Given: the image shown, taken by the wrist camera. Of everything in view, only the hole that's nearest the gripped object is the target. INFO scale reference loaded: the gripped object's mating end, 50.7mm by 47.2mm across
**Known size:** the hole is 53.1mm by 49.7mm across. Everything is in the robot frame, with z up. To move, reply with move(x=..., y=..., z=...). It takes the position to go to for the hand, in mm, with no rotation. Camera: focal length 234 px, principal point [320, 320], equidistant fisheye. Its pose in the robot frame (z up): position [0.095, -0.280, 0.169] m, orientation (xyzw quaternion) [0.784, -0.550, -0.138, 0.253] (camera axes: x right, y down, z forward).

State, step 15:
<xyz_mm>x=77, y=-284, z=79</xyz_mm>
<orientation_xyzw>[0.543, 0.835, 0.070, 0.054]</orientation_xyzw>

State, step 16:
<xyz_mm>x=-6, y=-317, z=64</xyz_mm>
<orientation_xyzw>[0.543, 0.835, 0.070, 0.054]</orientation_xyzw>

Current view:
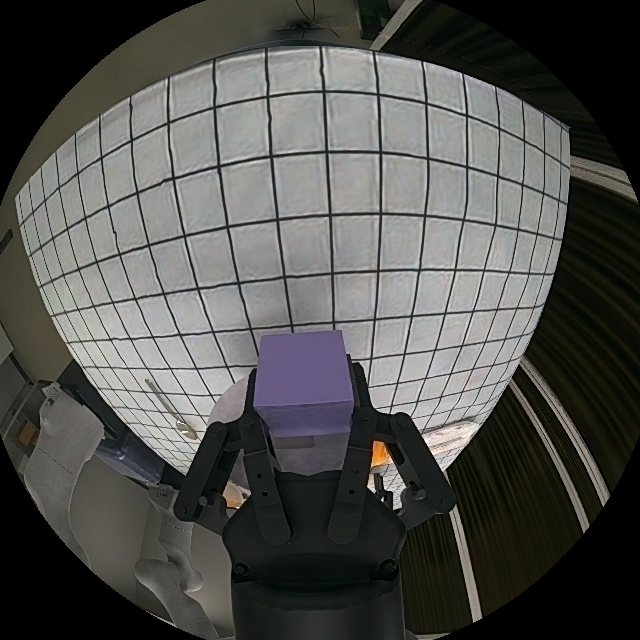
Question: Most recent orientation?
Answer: [0.543, 0.835, 0.070, 0.054]

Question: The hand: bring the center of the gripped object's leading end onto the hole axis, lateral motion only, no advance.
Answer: move(x=-17, y=-293, z=66)

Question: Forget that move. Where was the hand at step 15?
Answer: x=77, y=-284, z=79

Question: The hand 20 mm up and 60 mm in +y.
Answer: move(x=-6, y=-257, z=84)
